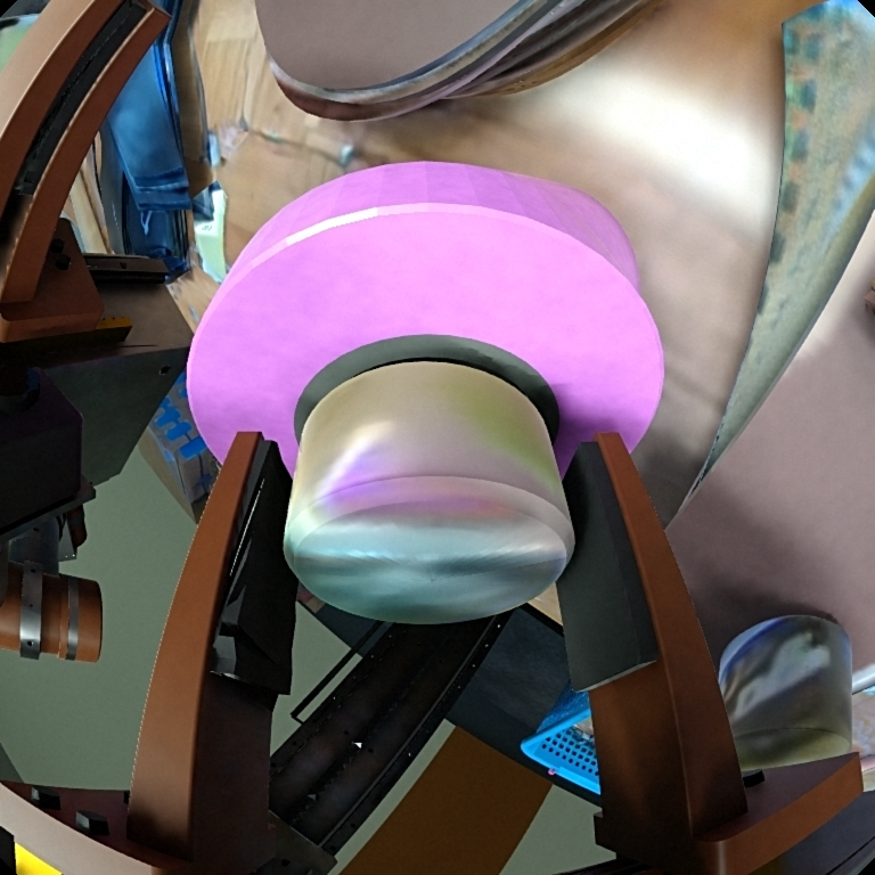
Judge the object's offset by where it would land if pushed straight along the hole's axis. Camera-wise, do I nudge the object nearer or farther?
farther

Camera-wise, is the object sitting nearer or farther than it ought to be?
nearer

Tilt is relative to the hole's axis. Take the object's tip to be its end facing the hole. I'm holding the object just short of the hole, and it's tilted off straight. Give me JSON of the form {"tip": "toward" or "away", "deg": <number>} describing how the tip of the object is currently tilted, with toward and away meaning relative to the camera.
{"tip": "away", "deg": 7}
